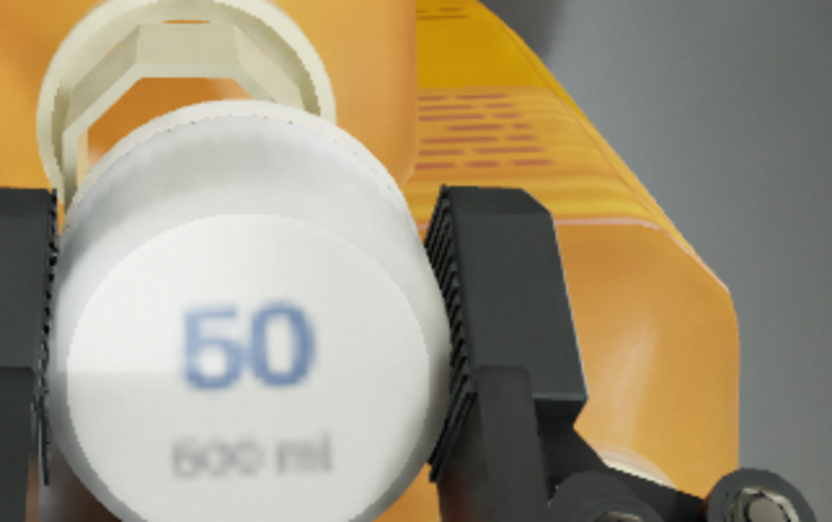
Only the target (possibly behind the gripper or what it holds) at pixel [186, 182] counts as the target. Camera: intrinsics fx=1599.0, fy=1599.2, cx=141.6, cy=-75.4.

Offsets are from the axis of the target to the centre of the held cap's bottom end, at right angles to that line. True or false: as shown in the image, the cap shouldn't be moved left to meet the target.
False
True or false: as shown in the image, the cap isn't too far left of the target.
True
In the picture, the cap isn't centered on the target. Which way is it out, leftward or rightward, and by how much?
Rightward, 4.5 mm
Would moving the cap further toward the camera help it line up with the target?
Yes
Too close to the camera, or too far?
Too far.
